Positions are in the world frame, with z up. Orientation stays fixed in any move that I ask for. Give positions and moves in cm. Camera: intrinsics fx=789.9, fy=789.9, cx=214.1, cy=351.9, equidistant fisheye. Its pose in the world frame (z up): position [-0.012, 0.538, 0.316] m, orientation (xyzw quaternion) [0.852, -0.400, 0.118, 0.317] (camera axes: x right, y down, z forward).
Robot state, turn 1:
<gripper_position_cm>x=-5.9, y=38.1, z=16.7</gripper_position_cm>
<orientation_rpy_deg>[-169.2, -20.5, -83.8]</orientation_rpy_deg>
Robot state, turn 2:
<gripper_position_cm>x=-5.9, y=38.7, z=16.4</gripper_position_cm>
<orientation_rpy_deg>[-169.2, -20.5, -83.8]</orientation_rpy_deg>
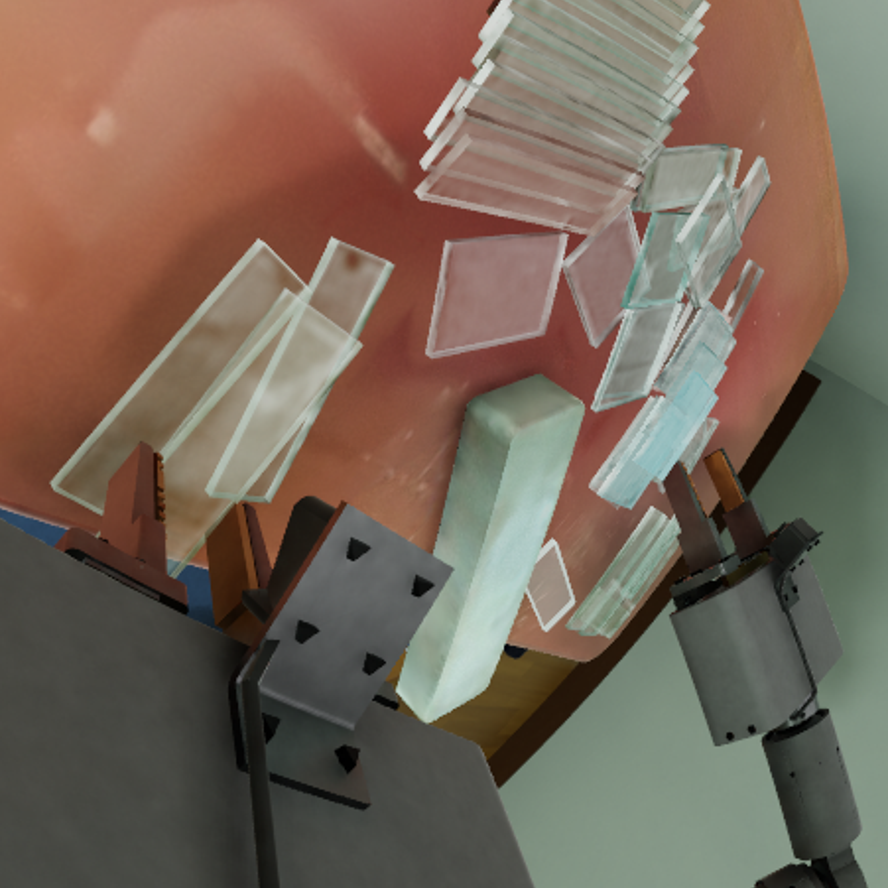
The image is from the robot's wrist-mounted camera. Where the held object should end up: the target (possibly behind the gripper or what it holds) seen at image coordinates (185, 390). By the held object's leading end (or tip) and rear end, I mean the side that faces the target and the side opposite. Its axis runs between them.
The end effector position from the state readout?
x=-5.9, y=38.7, z=16.4
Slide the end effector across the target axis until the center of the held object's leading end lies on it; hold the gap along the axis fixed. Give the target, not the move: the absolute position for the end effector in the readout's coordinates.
x=-5.4, y=39.3, z=16.4
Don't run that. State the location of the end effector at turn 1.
x=-5.9, y=38.1, z=16.7
